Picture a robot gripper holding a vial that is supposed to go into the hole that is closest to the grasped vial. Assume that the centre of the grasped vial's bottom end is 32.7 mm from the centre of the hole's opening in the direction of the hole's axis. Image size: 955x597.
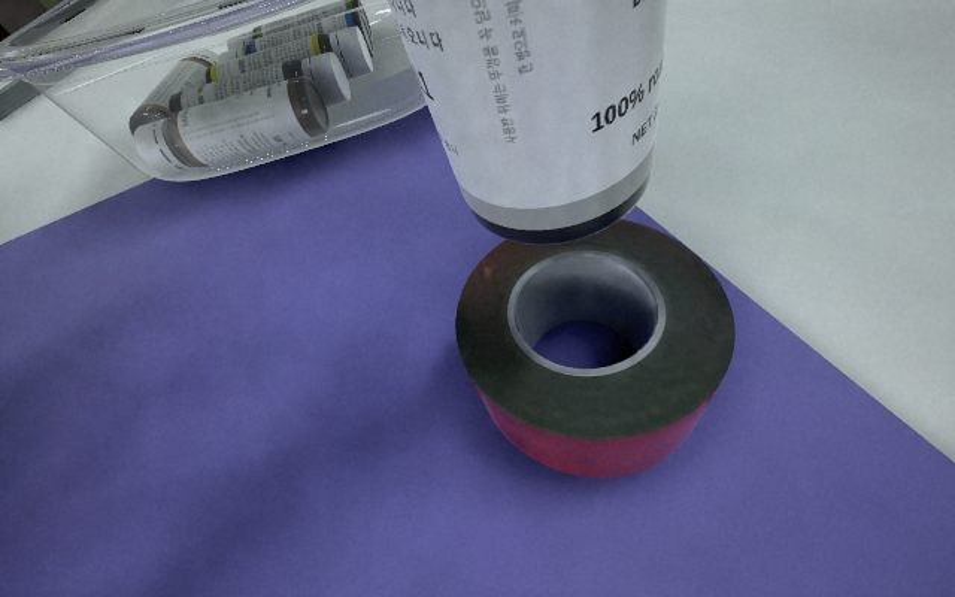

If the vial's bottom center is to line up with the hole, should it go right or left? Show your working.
Bottom at (555, 182), hole at (582, 306)
Gap along the axis ≈ 32.7 mm
Pushed straight in, it lands at (562, 318)
Its miss has a component of 20.7 px left
Scale that way ≈ 5.26 px/mm
Offset = 20.7 / 5.26 = 3.9 mm
Answer: right
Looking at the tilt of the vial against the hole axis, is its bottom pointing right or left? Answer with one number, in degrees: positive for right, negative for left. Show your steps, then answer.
Bottom at (555, 182)
10 mm back along its center line: (544, 113)
If it were straight, that would be at (551, 111)
The difference has a component of 6.6 px left
At about 9.01 px/mm, that's 6.6 / 9.01 = 0.7 mm
Its top leans asin(0.7 / 10) = 4° that way, so its bottom points right
Answer: 4
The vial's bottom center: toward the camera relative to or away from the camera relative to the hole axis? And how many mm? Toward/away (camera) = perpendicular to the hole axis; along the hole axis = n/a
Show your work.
Bottom at (555, 182), hole at (582, 306)
Gap along the axis ≈ 32.7 mm
Pushed straight in, it lands at (562, 318)
Its miss has a component of 12.1 px toward the camera
Scale that way ≈ 4.26 px/mm
Offset = 12.1 / 4.26 = 2.8 mm
Answer: toward, 2.8 mm
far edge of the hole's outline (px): (581, 254)
